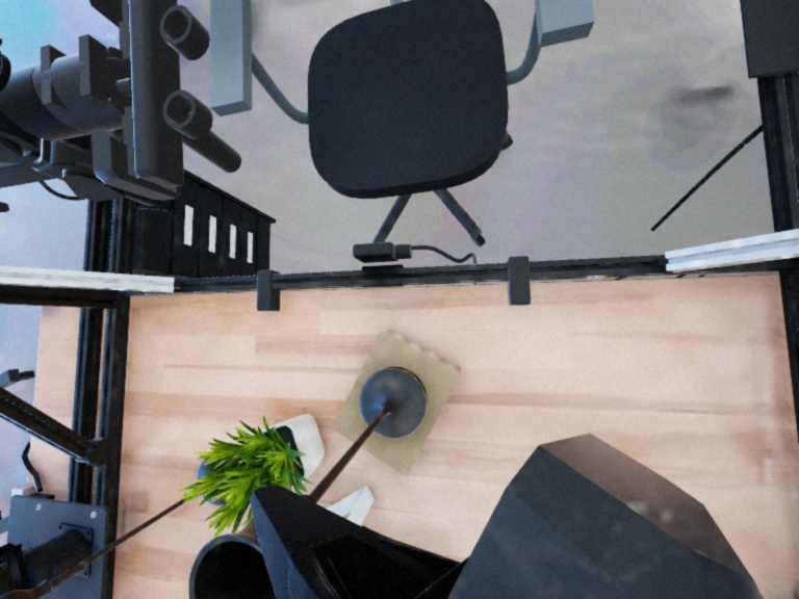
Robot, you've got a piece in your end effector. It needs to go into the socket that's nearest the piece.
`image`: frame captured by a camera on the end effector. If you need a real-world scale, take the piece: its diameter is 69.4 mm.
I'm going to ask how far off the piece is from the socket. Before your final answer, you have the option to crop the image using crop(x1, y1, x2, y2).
crop(270, 310, 470, 510)
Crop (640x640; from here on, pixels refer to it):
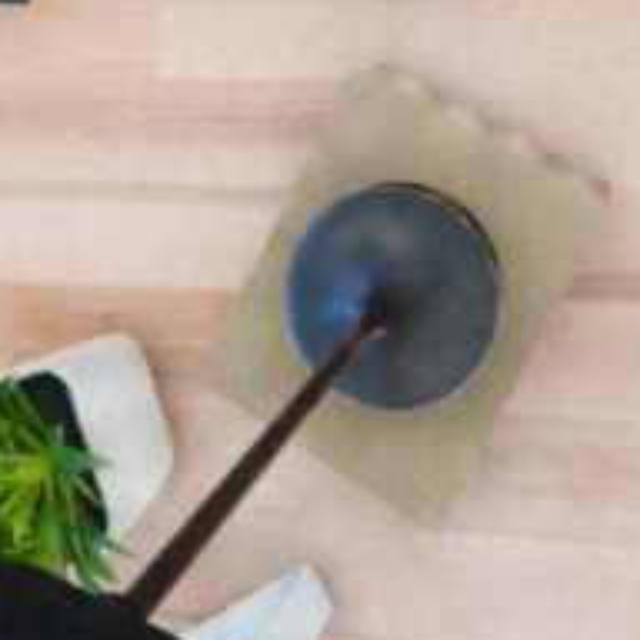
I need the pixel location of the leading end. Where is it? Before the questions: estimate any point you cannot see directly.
[391, 295]
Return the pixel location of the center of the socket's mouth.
[401, 283]
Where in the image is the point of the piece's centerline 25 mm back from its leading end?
[374, 316]
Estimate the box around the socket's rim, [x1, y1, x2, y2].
[306, 182, 501, 387]
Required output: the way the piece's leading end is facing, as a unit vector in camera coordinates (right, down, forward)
[0.18, 0.07, 0.98]
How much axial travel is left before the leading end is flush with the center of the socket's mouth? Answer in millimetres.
Unclear from this far: about 18 to 56 mm. A closer look would help.
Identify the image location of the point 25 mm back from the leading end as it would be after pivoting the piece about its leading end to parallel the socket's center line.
[372, 316]
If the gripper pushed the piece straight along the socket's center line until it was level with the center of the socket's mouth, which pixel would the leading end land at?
[411, 274]
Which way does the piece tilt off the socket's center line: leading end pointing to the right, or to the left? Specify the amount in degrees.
1 deg left
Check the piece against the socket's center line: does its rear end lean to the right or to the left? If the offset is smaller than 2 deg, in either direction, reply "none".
none
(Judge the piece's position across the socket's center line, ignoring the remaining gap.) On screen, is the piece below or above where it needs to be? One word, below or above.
above
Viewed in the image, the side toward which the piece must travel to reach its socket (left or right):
Left
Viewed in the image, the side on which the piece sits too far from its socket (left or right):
Right
